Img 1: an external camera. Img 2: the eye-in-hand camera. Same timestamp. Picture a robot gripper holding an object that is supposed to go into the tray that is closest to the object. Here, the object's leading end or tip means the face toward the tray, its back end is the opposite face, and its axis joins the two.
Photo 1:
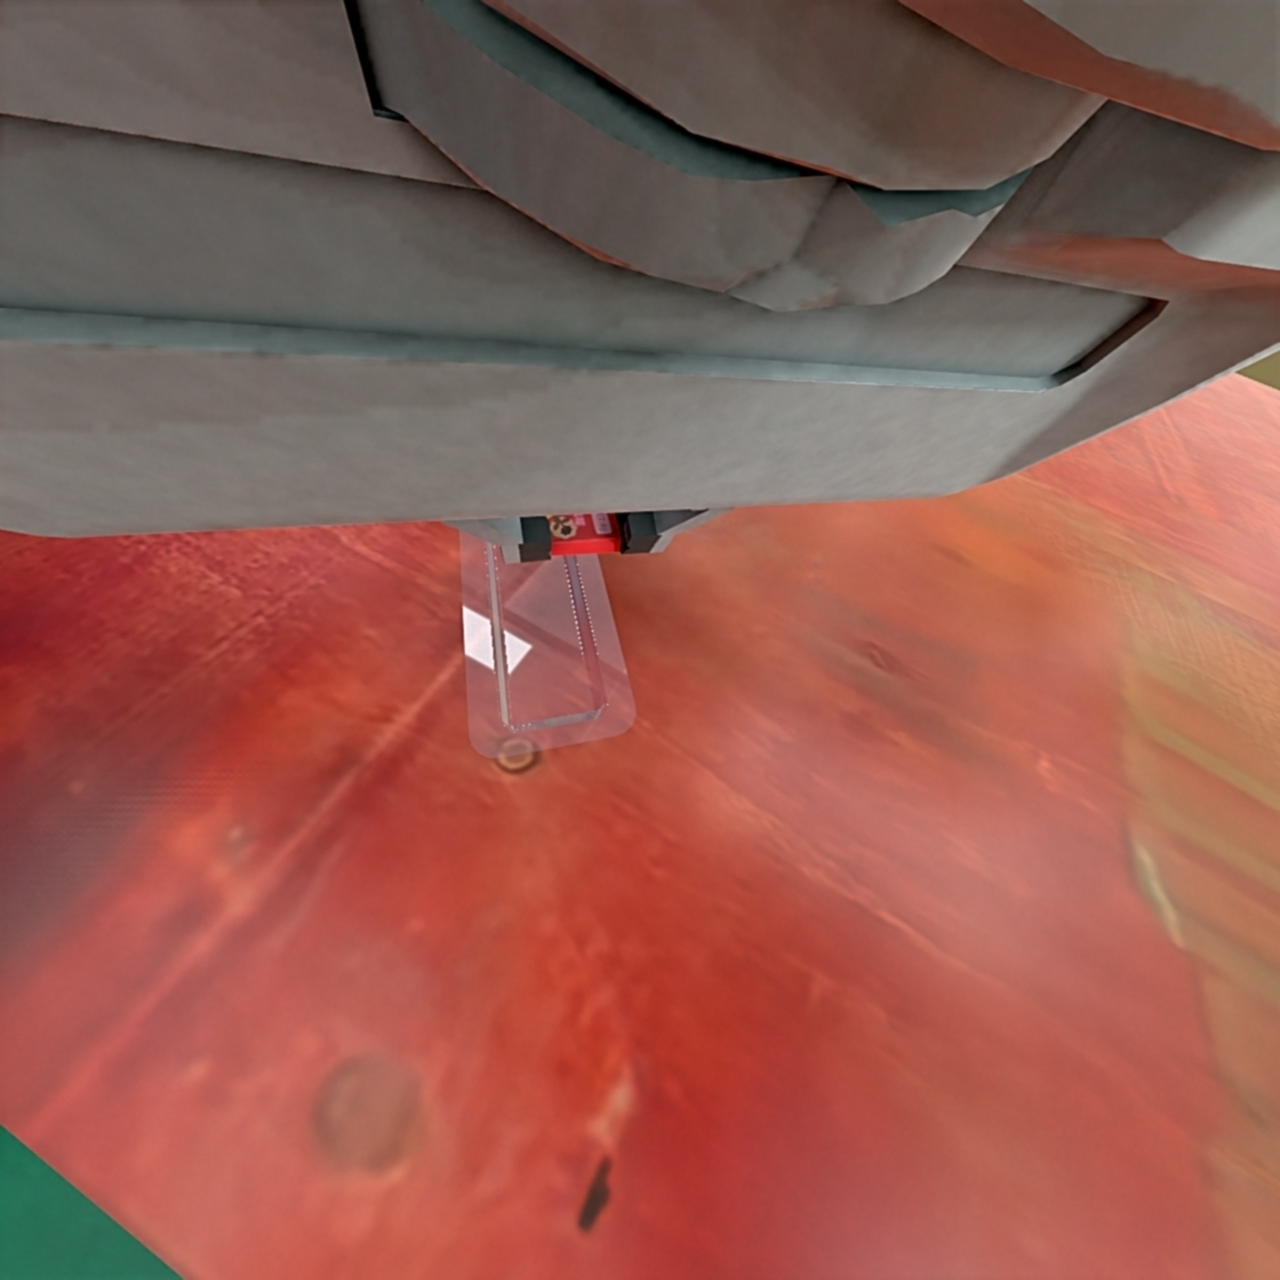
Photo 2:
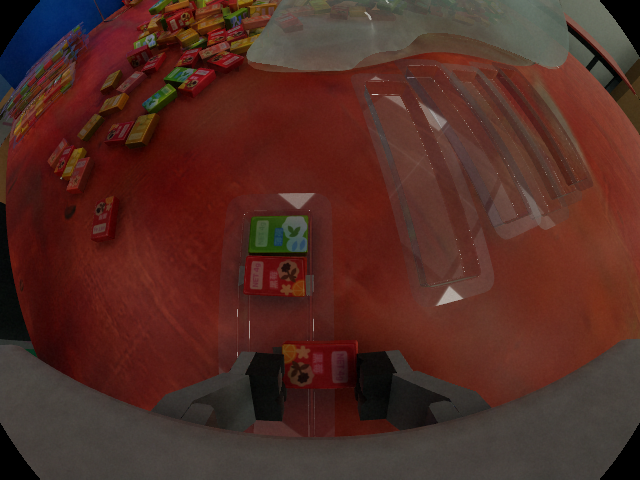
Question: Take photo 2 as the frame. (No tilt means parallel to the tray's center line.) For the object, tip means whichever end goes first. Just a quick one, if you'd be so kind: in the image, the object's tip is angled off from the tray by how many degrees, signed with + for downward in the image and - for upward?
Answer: -7.0°
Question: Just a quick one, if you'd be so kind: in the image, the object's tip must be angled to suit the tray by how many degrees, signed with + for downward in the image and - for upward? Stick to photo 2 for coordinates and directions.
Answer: +7.0°
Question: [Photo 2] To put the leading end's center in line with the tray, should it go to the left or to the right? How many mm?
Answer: 17.6 mm left
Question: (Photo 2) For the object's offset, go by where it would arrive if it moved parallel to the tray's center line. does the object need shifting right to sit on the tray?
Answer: no
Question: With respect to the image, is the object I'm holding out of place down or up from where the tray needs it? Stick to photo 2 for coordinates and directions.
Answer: up
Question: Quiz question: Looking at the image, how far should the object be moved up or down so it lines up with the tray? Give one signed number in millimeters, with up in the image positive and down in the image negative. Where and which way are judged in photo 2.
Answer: -1.3 mm
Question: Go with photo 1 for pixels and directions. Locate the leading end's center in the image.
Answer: (582, 534)
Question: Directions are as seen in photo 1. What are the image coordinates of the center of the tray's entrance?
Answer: (531, 550)
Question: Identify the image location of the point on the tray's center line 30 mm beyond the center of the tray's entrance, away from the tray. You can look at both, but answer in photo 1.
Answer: (525, 476)
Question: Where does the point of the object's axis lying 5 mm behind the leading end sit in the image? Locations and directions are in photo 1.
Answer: (583, 525)
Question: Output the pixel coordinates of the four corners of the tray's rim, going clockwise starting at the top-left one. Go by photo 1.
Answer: (477, 440), (549, 441), (608, 708), (502, 727)
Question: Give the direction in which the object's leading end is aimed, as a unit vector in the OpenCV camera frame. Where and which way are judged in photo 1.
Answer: [-0.20, 0.40, 0.90]
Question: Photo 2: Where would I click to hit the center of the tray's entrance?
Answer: (274, 361)
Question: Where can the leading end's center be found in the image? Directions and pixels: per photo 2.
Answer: (321, 362)
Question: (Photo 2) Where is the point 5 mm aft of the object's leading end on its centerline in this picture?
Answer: (322, 366)
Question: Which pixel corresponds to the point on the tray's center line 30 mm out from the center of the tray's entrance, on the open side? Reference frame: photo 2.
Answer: (256, 381)
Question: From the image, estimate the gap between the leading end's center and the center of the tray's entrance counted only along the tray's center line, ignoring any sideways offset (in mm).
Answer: 5.4
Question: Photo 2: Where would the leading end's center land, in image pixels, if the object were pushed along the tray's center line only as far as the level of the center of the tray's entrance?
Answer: (321, 359)
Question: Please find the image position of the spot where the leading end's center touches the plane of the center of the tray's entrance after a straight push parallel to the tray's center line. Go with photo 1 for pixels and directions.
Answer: (581, 545)
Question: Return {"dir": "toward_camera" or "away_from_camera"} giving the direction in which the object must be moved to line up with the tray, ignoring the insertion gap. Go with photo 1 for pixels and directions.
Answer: {"dir": "toward_camera"}
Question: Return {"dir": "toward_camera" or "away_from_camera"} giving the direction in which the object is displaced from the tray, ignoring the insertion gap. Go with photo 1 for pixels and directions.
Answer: {"dir": "away_from_camera"}
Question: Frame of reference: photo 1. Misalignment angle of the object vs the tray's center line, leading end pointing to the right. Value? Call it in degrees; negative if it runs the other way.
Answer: -0.6
